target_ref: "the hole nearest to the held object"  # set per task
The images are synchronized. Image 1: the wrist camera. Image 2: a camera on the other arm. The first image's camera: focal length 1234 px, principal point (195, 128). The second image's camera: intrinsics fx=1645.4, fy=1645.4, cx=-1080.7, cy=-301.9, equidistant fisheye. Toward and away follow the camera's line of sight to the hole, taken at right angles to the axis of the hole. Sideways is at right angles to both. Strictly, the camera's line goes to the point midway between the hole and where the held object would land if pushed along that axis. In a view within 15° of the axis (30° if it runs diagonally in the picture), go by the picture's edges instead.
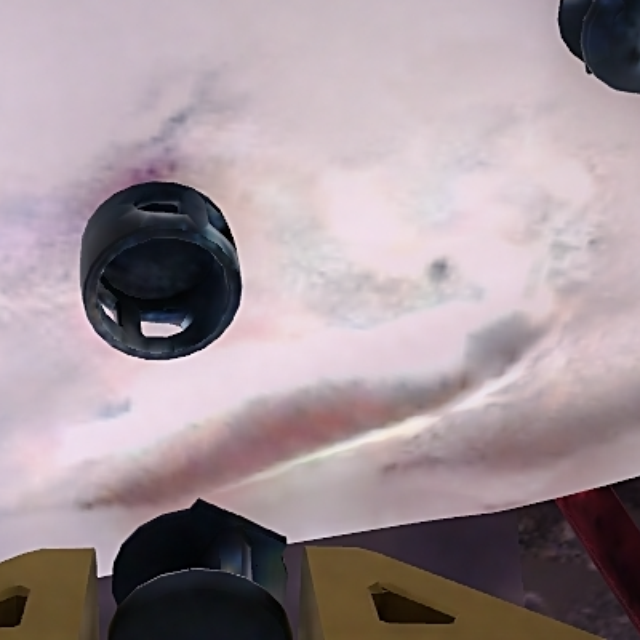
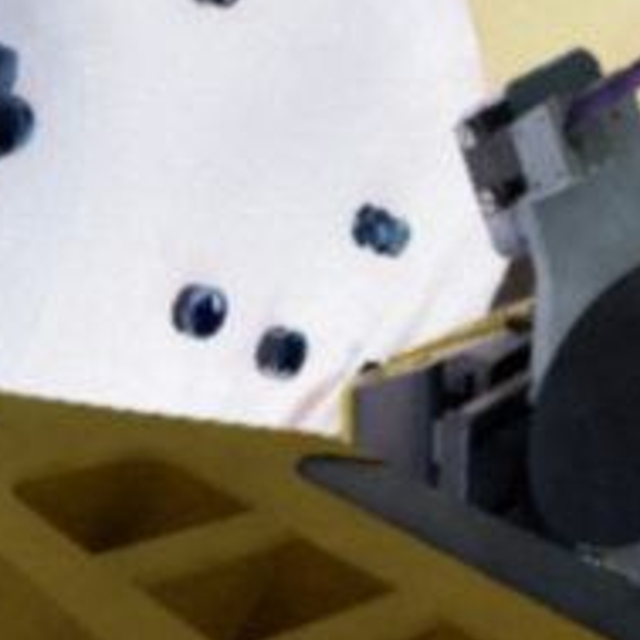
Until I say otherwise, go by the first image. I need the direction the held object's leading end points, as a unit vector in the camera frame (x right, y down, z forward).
[0.00, -0.41, 0.91]
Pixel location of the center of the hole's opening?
(163, 297)
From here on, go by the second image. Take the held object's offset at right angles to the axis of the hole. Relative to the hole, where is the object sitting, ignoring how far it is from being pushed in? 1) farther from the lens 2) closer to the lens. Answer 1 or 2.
1
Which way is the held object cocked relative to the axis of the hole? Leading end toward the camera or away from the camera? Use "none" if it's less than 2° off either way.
Away
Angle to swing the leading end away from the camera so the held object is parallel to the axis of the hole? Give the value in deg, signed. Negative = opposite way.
-5.5
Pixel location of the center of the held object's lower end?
(366, 382)
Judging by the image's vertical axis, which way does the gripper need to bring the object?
Up
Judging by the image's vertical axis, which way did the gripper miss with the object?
Down
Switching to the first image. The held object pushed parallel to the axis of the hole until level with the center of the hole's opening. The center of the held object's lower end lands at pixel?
(163, 311)
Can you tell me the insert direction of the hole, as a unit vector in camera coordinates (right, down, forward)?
[-0.10, -0.43, 0.90]
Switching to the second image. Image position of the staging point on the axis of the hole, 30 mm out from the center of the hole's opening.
(354, 374)
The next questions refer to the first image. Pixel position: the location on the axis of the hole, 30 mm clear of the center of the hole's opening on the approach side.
(192, 507)
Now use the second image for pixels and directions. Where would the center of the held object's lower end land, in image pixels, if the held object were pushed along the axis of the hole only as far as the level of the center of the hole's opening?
(291, 361)
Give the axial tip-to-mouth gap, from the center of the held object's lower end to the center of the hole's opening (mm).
35.4 mm
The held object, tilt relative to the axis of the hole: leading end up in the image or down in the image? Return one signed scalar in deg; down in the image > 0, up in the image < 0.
-1.4
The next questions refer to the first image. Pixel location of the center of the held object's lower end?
(199, 574)
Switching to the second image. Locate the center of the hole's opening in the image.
(291, 356)
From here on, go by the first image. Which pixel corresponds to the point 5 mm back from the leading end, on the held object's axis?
(199, 626)
